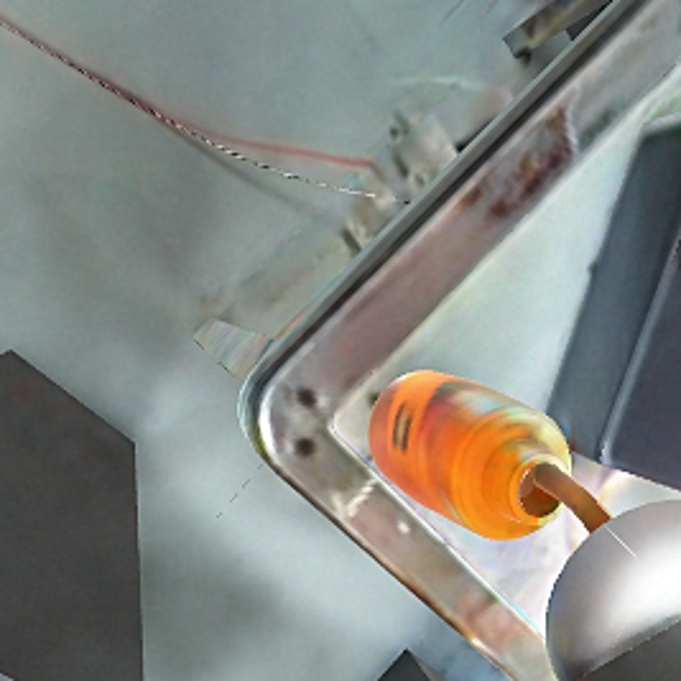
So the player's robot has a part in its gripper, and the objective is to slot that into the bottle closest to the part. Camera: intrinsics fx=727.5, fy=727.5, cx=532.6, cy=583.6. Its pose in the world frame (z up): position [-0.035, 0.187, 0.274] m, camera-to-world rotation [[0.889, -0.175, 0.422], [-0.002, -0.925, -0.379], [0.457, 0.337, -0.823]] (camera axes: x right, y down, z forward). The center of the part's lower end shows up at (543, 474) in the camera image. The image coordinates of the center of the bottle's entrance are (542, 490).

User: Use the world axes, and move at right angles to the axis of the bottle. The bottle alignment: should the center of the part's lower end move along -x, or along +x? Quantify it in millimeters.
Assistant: +x, 4.4 mm
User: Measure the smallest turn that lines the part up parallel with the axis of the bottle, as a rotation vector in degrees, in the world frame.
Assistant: [1, 16, 0]
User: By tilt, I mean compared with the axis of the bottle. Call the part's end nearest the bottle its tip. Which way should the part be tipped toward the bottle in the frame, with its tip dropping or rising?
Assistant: dropping
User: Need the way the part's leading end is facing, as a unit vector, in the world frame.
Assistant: [0.27, -0.01, -0.96]
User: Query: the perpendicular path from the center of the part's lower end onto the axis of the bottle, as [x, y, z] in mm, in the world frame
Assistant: [4.4, -7.1, 0.0]
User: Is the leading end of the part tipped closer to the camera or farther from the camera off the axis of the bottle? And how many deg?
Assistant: Farther, 14.3 degrees
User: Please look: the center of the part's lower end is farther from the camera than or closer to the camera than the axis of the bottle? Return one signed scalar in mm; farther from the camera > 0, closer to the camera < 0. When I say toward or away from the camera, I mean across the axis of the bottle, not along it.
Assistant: -7.2
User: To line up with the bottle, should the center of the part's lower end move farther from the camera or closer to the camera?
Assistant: Farther
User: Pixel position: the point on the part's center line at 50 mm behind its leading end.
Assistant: (596, 529)
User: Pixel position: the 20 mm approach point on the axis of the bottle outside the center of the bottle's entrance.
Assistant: (578, 508)
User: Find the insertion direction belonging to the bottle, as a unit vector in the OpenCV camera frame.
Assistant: [-0.46, -0.34, 0.82]
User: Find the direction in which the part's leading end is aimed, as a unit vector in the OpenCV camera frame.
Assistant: [-0.20, -0.36, 0.91]
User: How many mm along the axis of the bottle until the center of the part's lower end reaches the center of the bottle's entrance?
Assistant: 9.2 mm
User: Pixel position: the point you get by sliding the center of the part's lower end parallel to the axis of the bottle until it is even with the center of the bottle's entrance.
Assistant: (528, 466)
